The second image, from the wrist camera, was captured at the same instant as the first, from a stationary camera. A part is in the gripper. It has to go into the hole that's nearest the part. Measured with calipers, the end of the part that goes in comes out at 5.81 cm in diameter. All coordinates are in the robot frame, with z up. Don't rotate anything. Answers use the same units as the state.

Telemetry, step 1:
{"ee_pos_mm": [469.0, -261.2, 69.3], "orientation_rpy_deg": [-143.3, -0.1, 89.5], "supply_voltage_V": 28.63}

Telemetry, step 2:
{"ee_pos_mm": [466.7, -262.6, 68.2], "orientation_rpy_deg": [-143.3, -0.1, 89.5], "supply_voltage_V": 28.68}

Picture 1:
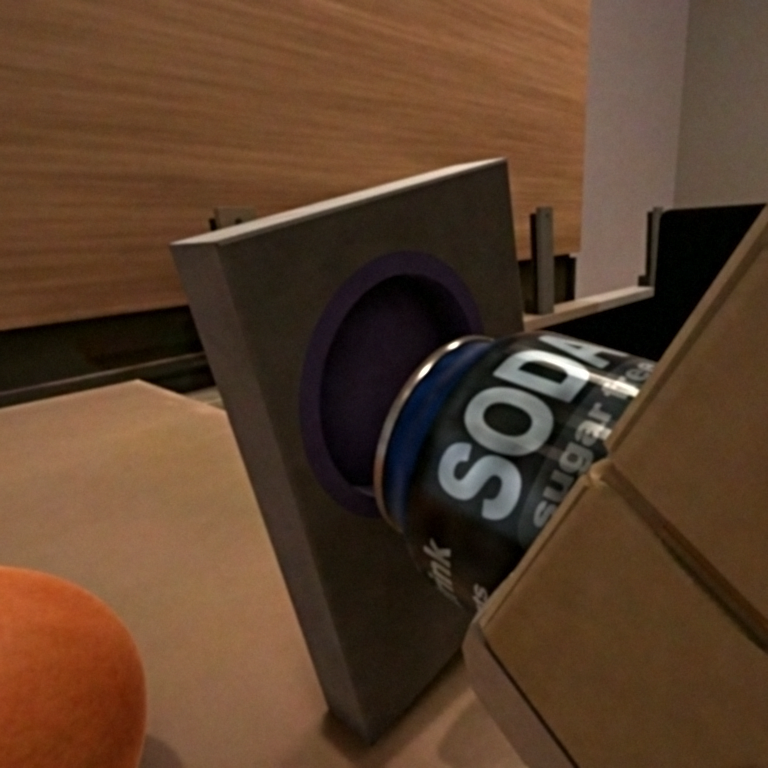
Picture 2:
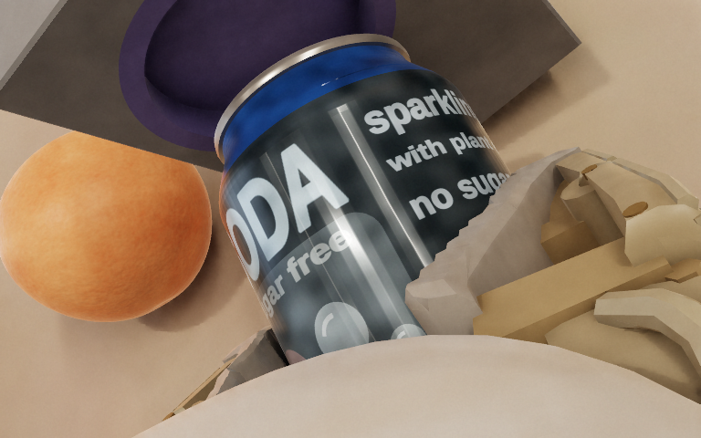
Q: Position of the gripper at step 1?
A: [469.0, -261.2, 69.3]
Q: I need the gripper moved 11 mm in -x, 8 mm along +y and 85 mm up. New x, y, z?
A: [455.7, -254.6, 153.2]
